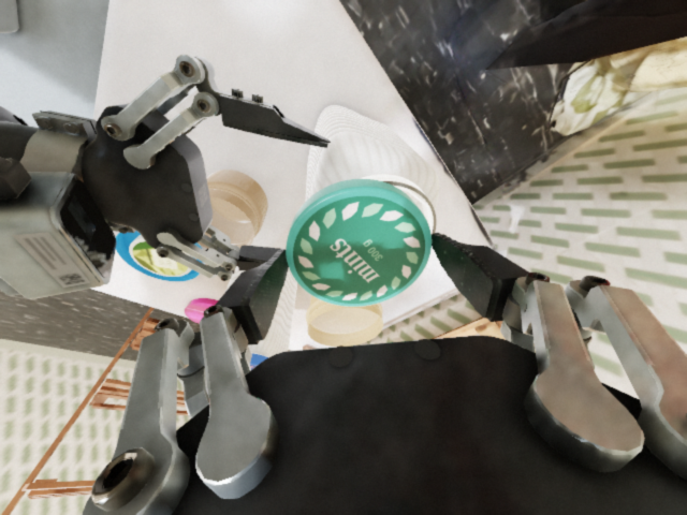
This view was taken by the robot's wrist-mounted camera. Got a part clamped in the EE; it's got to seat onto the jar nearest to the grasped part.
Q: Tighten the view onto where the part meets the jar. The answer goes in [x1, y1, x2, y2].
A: [190, 80, 480, 370]
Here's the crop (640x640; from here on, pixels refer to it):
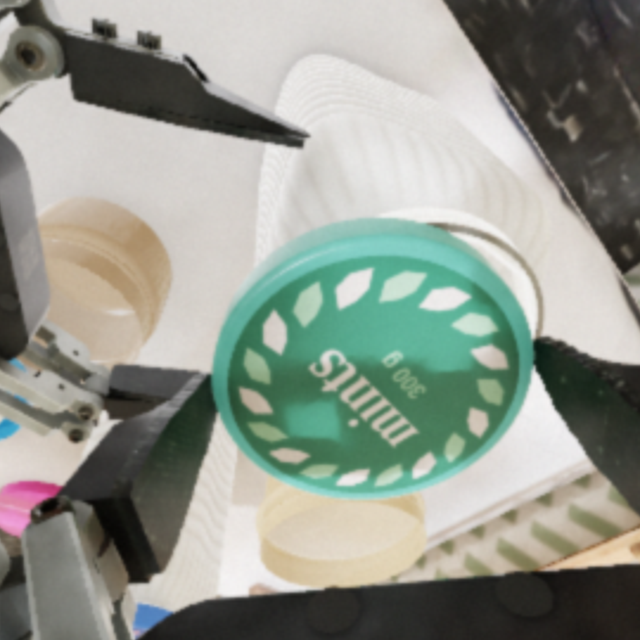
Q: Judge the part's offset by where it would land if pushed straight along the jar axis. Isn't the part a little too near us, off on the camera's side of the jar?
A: Yes
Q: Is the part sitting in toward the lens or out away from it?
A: in
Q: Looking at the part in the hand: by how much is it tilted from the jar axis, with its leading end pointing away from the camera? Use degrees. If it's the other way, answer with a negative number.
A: 6
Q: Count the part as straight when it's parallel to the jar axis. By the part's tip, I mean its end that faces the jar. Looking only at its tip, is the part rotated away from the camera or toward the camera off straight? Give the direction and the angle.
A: Away from the camera, 6°
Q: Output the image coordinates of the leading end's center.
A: (369, 370)
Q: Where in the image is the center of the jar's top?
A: (414, 350)
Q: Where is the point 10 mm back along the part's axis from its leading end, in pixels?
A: (372, 390)
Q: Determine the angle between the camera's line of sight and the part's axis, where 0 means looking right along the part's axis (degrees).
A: 34°
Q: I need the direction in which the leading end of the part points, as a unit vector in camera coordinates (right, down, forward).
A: [-0.05, -0.59, 0.80]
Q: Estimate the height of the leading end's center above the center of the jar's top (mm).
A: 16 mm
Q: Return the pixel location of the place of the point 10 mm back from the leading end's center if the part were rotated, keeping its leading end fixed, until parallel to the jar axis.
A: (373, 393)
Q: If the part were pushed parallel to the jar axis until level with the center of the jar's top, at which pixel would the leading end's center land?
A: (362, 337)
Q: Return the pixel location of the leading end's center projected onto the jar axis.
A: (425, 383)
